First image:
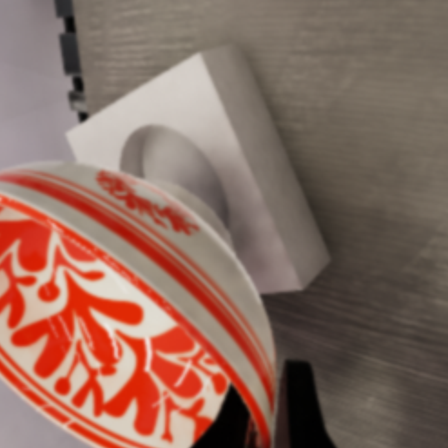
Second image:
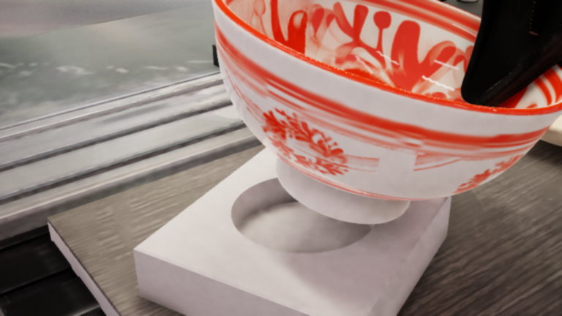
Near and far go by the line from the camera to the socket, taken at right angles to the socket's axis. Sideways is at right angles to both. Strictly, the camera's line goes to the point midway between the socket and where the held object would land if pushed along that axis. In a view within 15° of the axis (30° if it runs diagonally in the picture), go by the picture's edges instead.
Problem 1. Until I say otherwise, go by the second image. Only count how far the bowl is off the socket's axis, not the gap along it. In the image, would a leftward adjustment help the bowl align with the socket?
Yes

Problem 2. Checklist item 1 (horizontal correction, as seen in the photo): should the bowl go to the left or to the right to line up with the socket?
Left

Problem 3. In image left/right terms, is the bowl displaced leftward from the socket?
No

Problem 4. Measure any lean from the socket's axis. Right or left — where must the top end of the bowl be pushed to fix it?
It must be pushed to the left.

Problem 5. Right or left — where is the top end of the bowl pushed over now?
It is pushed over to the right.

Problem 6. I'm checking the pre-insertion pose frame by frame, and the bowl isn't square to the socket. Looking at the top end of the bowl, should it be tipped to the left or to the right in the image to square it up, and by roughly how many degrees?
To the left, about 14°
